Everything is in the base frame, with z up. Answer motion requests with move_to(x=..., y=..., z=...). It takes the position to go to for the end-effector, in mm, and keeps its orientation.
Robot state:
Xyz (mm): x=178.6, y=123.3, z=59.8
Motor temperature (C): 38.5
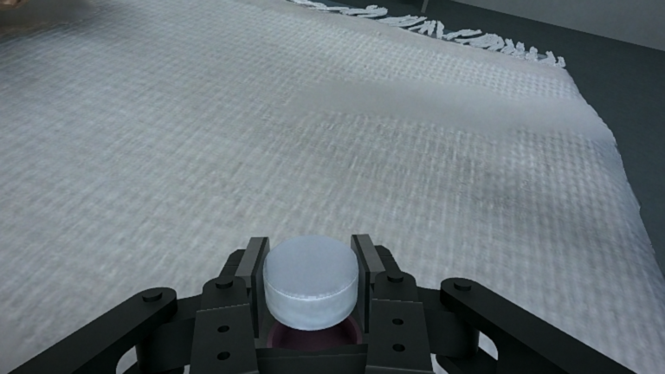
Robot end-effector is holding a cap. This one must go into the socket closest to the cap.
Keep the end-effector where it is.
move_to(x=178.6, y=123.3, z=59.8)
